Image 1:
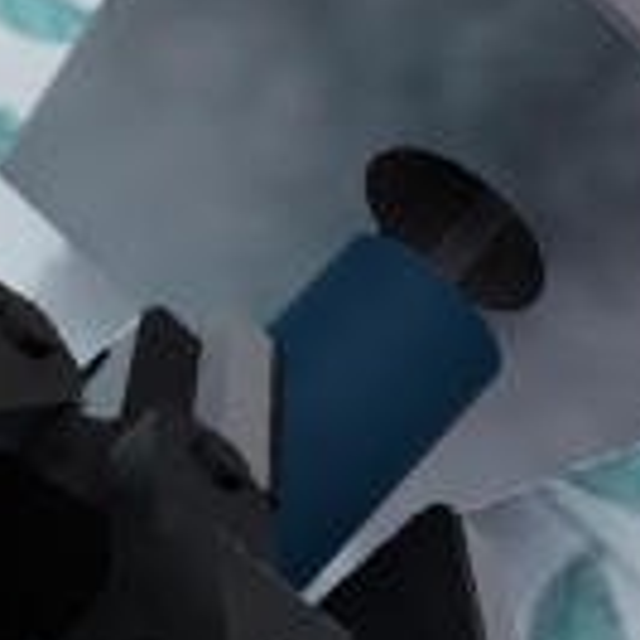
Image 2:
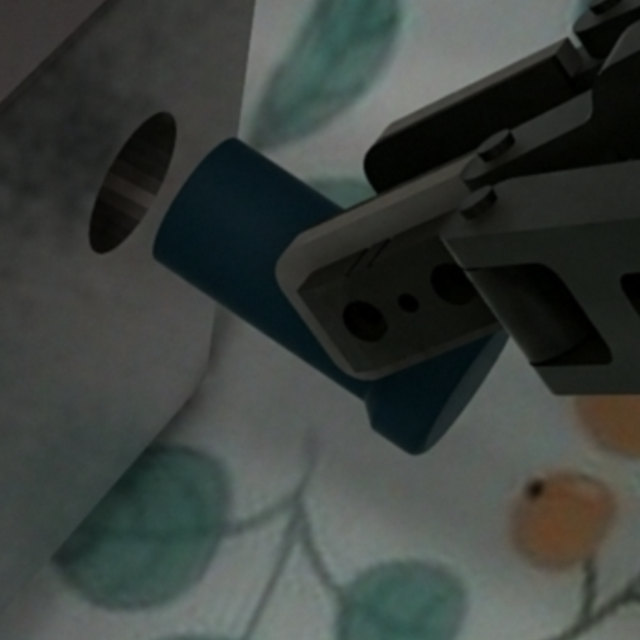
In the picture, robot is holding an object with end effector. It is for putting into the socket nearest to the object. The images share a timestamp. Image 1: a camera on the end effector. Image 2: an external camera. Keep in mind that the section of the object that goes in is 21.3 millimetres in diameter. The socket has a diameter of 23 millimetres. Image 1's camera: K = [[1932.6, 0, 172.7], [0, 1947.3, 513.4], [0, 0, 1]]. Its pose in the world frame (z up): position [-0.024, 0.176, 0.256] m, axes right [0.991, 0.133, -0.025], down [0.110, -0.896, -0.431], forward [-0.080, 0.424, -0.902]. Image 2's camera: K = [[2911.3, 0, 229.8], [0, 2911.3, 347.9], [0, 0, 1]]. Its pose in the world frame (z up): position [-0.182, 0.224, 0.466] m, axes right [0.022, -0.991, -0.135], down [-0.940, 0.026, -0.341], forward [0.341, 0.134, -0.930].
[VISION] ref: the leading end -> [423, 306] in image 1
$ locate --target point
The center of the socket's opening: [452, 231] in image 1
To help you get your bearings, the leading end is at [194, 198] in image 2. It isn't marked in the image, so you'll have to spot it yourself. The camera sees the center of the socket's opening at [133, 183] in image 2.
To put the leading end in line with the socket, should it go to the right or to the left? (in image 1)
left
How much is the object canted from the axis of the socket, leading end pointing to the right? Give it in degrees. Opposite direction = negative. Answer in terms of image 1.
2
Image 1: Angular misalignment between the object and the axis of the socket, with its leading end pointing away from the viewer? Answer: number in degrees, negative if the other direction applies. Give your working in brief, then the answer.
If it were straight, the object would be seen about 62° from end-on
It's seen about 69° from end-on
Its rear end leans 69 - 62 = 7° away from the viewer, so its leading end points toward the viewer
=> -7
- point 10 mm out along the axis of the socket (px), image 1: [398, 296]
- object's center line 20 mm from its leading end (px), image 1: [299, 442]
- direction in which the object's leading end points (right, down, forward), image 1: [0.67, -0.72, 0.20]
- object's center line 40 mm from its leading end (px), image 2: [421, 350]
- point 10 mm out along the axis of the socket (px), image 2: [190, 213]
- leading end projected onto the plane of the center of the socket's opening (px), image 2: [143, 171]
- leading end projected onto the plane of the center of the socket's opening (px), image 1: [471, 248]
